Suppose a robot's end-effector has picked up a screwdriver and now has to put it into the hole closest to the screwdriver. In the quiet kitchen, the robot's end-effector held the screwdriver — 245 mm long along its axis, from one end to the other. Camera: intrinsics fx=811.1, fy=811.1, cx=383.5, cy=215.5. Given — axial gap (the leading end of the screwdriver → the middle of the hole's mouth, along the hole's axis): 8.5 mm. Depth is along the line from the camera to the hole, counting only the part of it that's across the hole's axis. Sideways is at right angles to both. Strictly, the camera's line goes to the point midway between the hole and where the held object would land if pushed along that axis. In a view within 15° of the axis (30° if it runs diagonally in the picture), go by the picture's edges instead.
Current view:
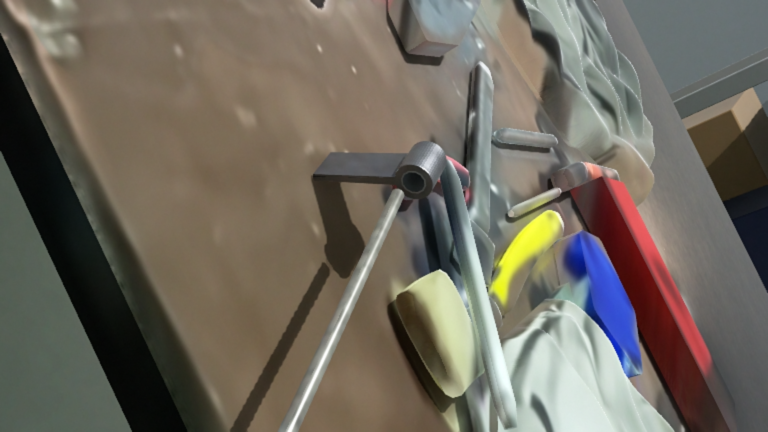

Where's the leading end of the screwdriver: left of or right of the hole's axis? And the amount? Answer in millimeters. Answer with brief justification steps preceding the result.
Leading end at [397, 194], hole at [413, 182]
Gap along the axis ≈ 8.5 mm
Pushed straight in, it lands at [404, 183]
Its miss has a component of 7.0 px left
Scale that way ≈ 2.56 px/mm
Offset = 7.0 / 2.56 = 2.7 mm
=> 2.7 mm left
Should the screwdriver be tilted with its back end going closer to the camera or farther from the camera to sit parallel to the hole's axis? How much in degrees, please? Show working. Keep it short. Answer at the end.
If it were straight, the screwdriver would be seen about 37° from end-on
It's seen about 37° from end-on
Its back end leans 37 - 37 = 0°
=> 0°
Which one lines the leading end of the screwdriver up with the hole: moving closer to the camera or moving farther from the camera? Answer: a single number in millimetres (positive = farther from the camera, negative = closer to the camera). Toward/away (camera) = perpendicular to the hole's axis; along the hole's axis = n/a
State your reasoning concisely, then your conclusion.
Leading end at [397, 194], hole at [413, 182]
Gap along the axis ≈ 8.5 mm
Pushed straight in, it lands at [404, 183]
Its miss has a component of 5.4 px farther from the camera
Scale that way ≈ 2.07 px/mm
Offset = 5.4 / 2.07 = 2.6 mm
=> -2.6
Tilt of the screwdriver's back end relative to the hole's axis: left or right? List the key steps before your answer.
Leading end at [397, 194]
50 mm back along its center line: [360, 275]
If it were straight, that would be at [350, 270]
The difference has a component of 10.8 px right
At about 2.98 px/mm, that's 10.8 / 2.98 = 3.6 mm
Its back end leans asin(3.6 / 50) = 4° that way, so its leading end points left
=> Right
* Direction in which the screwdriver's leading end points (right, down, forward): [0.27, -0.57, 0.78]
